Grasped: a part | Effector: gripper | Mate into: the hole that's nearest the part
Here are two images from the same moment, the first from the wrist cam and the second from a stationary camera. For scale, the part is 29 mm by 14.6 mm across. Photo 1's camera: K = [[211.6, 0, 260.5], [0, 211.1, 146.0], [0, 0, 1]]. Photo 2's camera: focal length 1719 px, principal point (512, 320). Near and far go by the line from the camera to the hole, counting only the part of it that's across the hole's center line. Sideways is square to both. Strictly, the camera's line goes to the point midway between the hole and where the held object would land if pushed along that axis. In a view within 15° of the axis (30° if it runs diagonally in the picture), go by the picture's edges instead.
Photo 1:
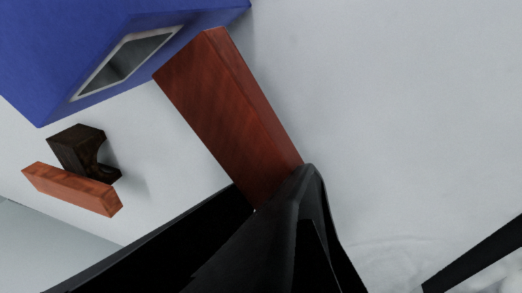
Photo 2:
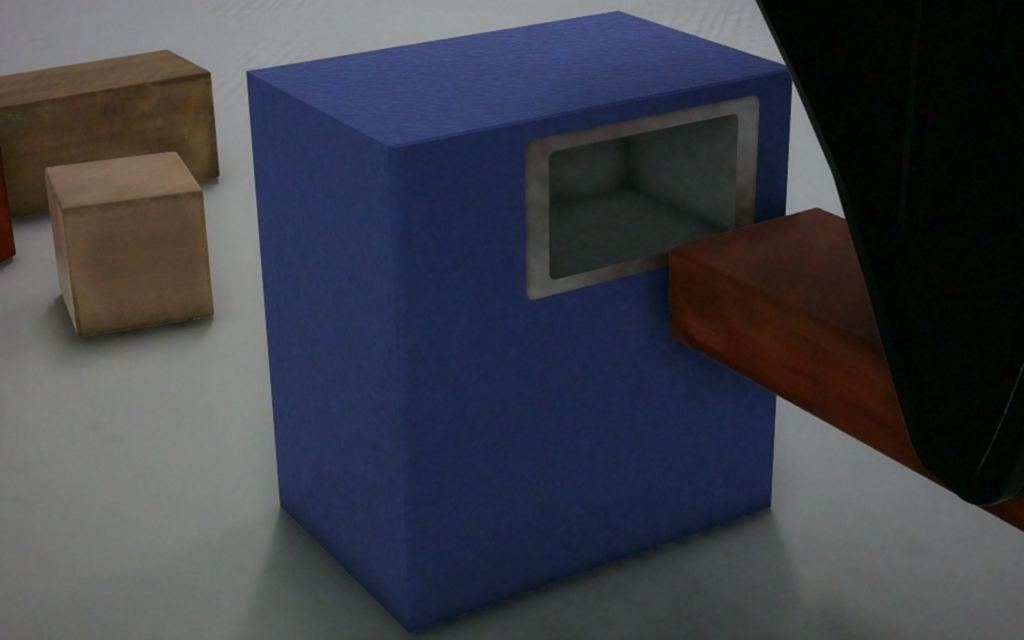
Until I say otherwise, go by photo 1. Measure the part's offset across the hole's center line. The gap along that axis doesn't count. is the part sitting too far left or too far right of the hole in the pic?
too far right
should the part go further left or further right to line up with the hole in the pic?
further left
